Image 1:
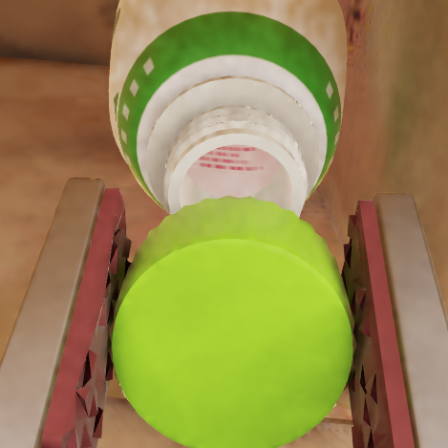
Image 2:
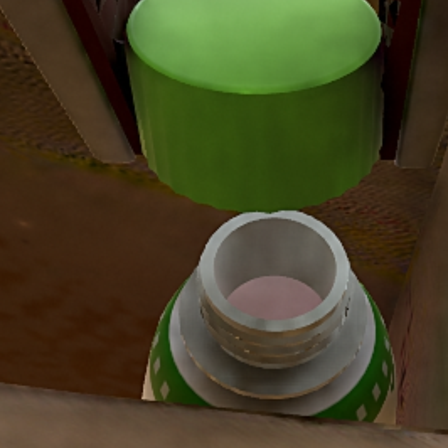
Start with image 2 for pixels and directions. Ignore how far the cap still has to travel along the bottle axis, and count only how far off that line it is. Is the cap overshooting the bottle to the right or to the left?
left
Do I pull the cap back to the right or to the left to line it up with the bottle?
right
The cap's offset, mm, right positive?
-1.8 mm
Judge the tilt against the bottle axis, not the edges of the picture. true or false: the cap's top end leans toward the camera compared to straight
false
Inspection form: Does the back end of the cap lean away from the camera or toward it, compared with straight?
The back end leans 12° away from the camera.
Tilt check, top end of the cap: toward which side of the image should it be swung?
Right
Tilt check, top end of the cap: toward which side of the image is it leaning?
Left
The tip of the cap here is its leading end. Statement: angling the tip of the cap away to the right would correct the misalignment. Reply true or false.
false
